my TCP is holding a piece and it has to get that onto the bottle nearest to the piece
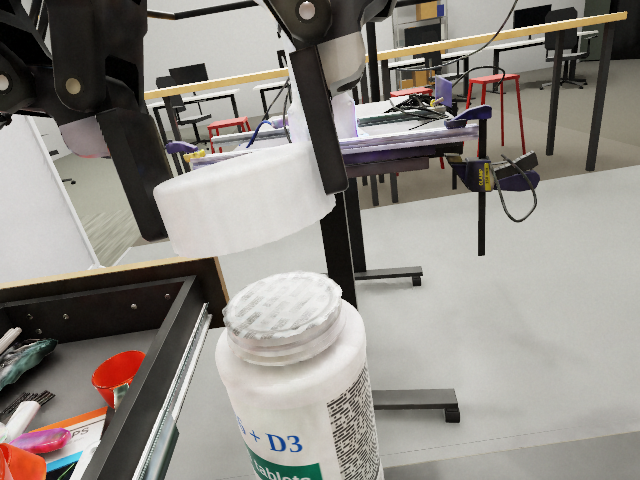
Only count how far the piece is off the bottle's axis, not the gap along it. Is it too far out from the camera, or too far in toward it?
Too far out from the camera, 2.2 mm.
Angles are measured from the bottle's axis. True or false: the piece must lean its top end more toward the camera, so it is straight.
True
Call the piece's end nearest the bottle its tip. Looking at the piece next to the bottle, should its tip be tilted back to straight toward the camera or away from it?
Its tip should be tilted back away from the camera.
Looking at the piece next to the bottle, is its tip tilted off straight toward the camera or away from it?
Its tip is tilted off toward the camera.
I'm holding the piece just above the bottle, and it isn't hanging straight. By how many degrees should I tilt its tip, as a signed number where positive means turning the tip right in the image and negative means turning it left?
-5°
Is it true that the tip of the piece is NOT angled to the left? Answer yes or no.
yes
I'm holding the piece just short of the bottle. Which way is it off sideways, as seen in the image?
Left.
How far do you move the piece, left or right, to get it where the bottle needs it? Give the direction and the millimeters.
2.2 mm right
